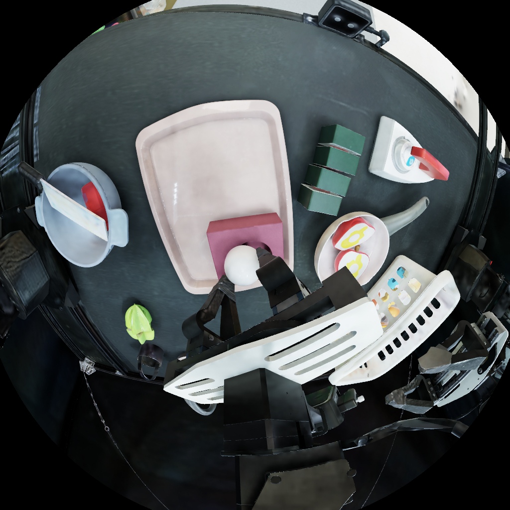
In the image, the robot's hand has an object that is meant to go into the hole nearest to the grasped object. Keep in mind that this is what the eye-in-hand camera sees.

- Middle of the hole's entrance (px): [253, 258]

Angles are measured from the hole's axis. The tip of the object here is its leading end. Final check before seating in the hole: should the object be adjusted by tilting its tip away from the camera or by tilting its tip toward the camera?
It should be adjusted by tilting its tip 9° toward the camera.

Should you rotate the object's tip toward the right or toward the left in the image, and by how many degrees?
Toward the left, 6°

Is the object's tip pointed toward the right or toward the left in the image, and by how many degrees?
Toward the right, 6°
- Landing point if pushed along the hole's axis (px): [243, 259]
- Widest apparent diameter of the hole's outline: 39 px
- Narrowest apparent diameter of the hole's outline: 32 px
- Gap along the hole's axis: 0.0066 m

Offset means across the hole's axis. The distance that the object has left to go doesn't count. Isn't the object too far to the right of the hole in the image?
No
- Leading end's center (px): [244, 262]
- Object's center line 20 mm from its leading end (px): [242, 271]
